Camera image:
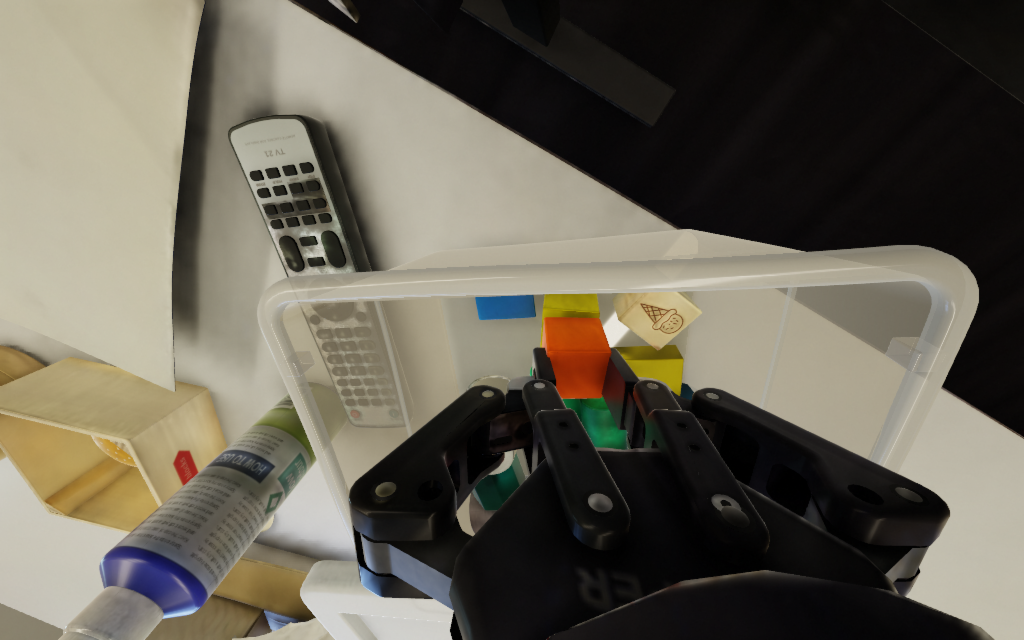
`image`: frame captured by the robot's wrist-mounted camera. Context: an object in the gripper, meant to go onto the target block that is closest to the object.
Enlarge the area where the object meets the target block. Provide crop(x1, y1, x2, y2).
crop(530, 290, 630, 390)
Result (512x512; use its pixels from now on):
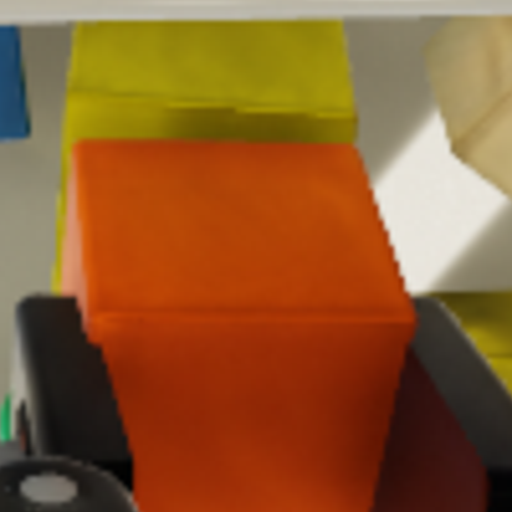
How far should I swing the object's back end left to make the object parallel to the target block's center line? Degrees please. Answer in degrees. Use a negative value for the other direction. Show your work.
Leading end at (199, 256)
20 mm back along its center line: (231, 384)
If it were straight, that would be at (199, 361)
The difference has a component of 32.2 px right
At about 10.76 px/mm, that's 32.2 / 10.76 = 3.0 mm
Its back end leans asin(3.0 / 20) = 9° that way, so its leading end points left
Final answer: +9
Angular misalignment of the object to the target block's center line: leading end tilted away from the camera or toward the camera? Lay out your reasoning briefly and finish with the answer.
Leading end at (199, 256)
20 mm back along its center line: (231, 384)
If it were straight, that would be at (199, 361)
The difference has a component of 24.8 px away from the camera
At about 8.95 px/mm, that's 24.8 / 8.95 = 2.8 mm
Its back end leans asin(2.8 / 20) = 8° that way, so its leading end points toward the camera
Final answer: toward
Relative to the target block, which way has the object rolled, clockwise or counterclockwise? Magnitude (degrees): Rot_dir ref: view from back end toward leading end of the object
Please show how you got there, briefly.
Across its leading end, its midline runs from (61, 256) to (337, 257)
Matched to the target block, that would run from (60, 258) to (337, 255)
So it's rolled about 1° clockwise
Final answer: clockwise, 1°
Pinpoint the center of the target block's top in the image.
(199, 231)
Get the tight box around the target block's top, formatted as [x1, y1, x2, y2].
[49, 94, 364, 362]
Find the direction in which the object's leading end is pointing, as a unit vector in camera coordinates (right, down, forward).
[-0.02, -0.56, 0.83]
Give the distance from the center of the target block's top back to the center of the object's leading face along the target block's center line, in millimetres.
5.5 mm
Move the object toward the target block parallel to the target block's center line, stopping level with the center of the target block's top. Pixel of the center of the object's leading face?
(199, 231)
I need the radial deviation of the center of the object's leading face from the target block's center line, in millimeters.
0.1 mm
